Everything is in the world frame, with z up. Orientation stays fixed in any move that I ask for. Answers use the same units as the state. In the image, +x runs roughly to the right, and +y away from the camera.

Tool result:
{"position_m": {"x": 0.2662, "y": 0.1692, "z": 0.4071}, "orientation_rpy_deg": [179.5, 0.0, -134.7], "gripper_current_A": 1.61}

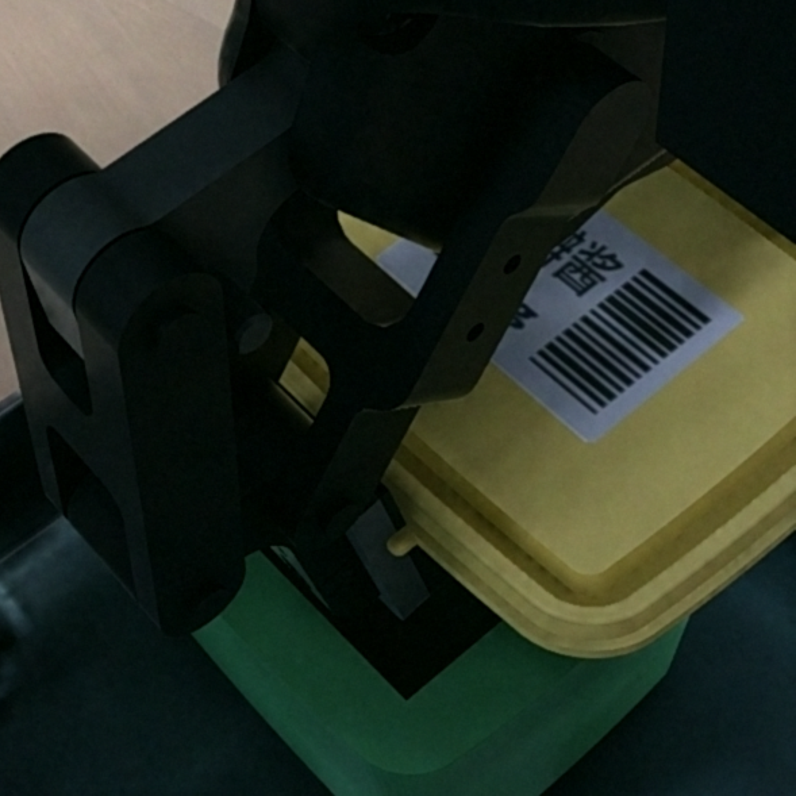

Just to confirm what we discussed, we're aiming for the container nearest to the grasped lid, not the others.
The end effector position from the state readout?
{"x": 0.2662, "y": 0.1692, "z": 0.4071}

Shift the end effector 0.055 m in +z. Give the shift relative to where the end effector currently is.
{"x": 0.0000, "y": 0.0000, "z": 0.0550}
